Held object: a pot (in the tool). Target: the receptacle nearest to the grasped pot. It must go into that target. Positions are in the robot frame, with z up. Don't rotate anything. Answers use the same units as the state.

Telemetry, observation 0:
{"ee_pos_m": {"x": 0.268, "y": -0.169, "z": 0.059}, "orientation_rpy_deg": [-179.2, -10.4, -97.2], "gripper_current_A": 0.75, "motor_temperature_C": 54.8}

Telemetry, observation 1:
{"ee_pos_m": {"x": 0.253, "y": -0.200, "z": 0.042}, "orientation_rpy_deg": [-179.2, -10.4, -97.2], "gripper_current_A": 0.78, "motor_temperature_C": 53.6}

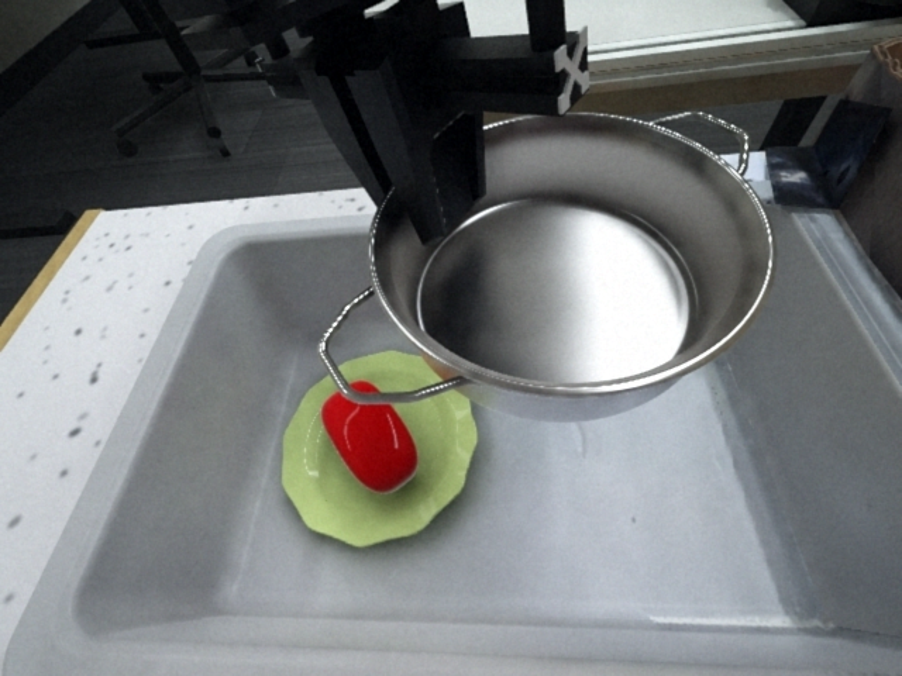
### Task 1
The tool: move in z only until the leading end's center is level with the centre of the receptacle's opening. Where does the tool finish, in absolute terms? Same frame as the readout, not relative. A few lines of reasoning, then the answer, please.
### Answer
Now at {"x": 0.253, "y": -0.200, "z": 0.042}
Move by {"x": 0.000, "y": 0.000, "z": -0.030}
x: 0.253 + 0.000 = 0.253
y: -0.200 + 0.000 = -0.200
z: 0.042 - 0.030 = 0.012
Answer: {"x": 0.253, "y": -0.200, "z": 0.012}

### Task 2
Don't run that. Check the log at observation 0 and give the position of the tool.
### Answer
{"x": 0.268, "y": -0.169, "z": 0.059}

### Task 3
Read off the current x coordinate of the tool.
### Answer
0.253
